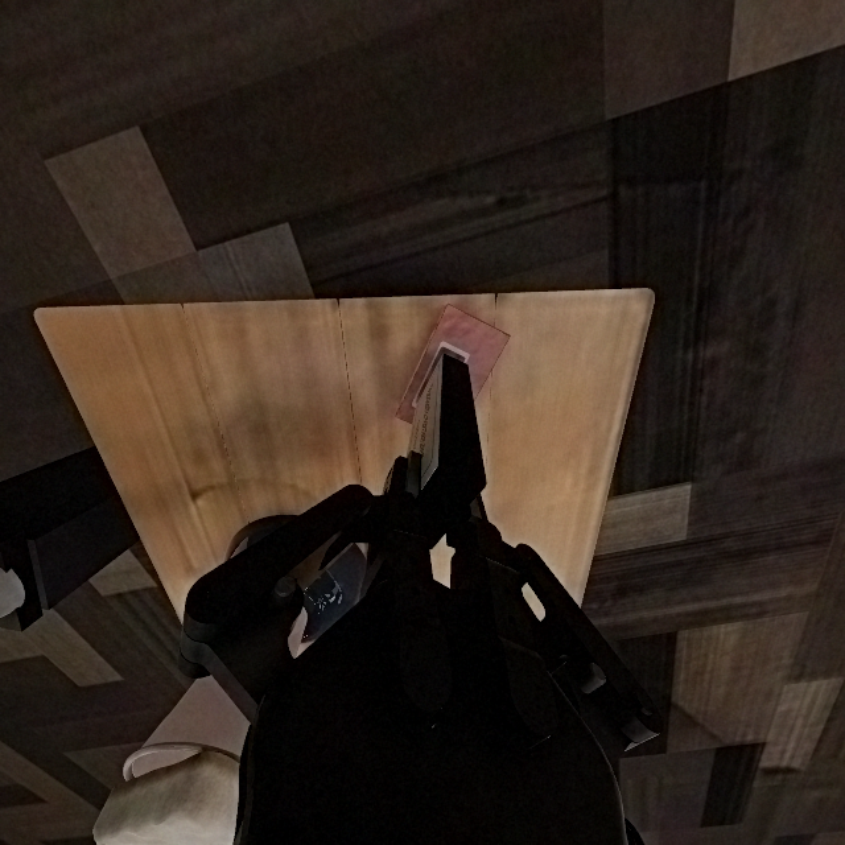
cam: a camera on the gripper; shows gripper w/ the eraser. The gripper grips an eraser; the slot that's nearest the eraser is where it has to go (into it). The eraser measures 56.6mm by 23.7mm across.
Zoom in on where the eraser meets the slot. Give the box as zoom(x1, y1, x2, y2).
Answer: zoom(320, 280, 580, 540)
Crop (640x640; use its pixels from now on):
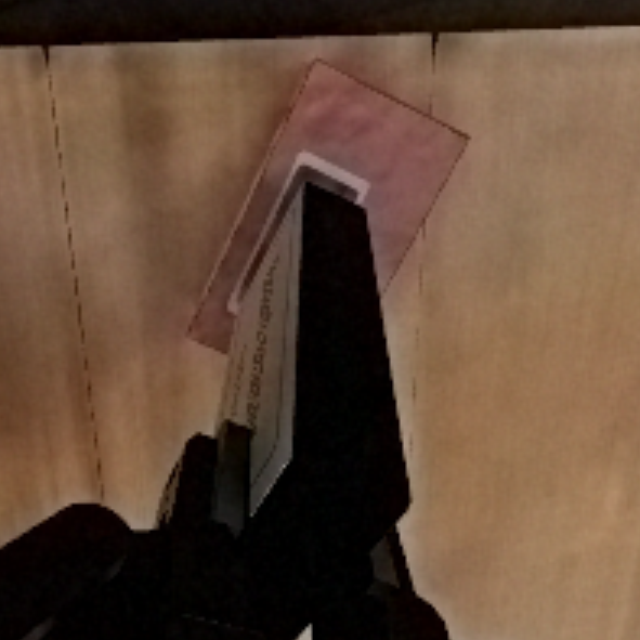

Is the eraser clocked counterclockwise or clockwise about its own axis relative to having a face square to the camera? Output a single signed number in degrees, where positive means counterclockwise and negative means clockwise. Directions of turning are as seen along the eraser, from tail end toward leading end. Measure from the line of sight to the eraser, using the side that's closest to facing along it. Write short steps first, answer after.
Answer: Across its leading end, its midline runs from [268, 248] to [327, 275]
Square to the camera, that would run from [265, 260] to [331, 263]
So it's rolled about 24° clockwise
Answer: -24

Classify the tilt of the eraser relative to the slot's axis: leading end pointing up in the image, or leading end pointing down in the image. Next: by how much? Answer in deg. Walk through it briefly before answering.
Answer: Leading end at [298, 261]
50 mm back along its center line: [294, 337]
If it were straight, that would be at [307, 301]
The difference has a component of 38.1 px down in the image
At about 3.31 px/mm, that's 38.1 / 3.31 = 11.5 mm
Its tail end leans asin(11.5 / 50) = 13° that way, so its leading end points up in the image
Answer: Up, 13 degrees
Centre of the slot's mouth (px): [295, 248]
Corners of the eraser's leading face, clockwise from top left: [304, 177], [367, 207], [293, 334], [236, 310]
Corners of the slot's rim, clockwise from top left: [300, 161], [361, 191], [291, 327], [233, 301]
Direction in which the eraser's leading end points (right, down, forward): [0.08, -0.55, 0.83]
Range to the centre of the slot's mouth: 25.9 cm

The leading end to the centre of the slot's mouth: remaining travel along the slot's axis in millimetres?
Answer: Can't tell exactly when looking along the axis: about 0 to 22 mm. A side view would help.
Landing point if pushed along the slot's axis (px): [296, 252]
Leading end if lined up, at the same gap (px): [297, 257]
